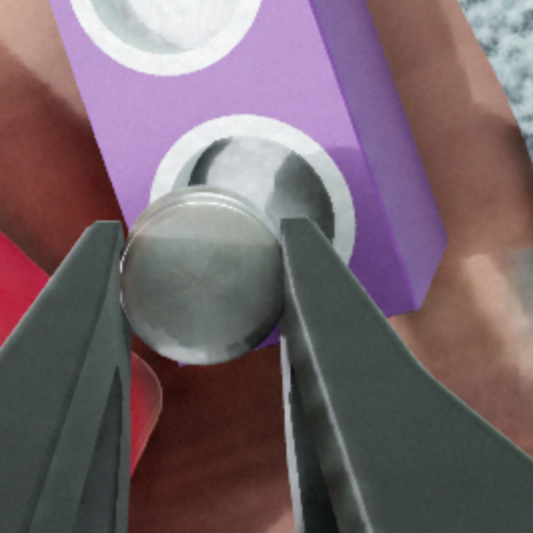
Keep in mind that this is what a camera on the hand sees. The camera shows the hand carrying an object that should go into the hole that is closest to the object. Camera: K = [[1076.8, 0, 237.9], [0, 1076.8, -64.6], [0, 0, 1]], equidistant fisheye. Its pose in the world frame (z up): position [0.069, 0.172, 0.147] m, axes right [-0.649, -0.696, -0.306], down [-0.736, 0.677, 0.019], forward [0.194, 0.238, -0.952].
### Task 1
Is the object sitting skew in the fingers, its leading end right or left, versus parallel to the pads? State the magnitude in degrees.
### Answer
0°
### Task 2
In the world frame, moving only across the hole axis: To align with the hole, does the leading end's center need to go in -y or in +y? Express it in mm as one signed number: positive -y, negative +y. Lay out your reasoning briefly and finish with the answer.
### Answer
Move right ≈ 0.4 mm, along [-0.68, -0.73, 0.00]
Move down in the image ≈ -0.5 mm, along [-0.73, 0.68, 0.00]
y: 0.4 × -0.73 + -0.5 × 0.68 = -0.6 mm
=> +0.6
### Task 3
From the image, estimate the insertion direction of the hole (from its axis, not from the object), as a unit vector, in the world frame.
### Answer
[0.00, 0.00, -1.00]
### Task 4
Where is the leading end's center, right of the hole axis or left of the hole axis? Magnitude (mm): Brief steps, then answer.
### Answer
Leading end at (203, 262), hole at (249, 220)
Gap along the axis ≈ 15.4 mm
Pushed straight in, it lands at (246, 223)
Its miss has a component of 2.8 px left
Scale that way ≈ 8.03 px/mm
Offset = 2.8 / 8.03 = 0.3 mm
=> Left, 0.3 mm
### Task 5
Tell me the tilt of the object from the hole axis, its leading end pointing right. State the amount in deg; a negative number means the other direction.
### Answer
-19
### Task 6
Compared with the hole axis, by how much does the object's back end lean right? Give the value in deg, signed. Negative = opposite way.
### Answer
+19
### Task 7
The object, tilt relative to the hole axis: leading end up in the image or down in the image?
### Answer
Down
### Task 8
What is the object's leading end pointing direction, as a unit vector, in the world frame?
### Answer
[0.13, 0.32, -0.94]
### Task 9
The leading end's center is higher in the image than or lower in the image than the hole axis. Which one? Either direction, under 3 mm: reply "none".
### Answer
none
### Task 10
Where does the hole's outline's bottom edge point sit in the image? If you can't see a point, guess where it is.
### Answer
(249, 301)
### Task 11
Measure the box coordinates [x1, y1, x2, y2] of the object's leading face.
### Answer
[124, 184, 282, 337]
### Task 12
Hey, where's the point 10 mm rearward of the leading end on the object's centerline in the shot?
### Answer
(202, 282)
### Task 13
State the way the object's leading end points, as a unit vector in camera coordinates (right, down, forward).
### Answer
[-0.02, 0.10, 0.99]
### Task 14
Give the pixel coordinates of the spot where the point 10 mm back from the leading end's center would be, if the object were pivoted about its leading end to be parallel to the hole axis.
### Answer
(169, 292)
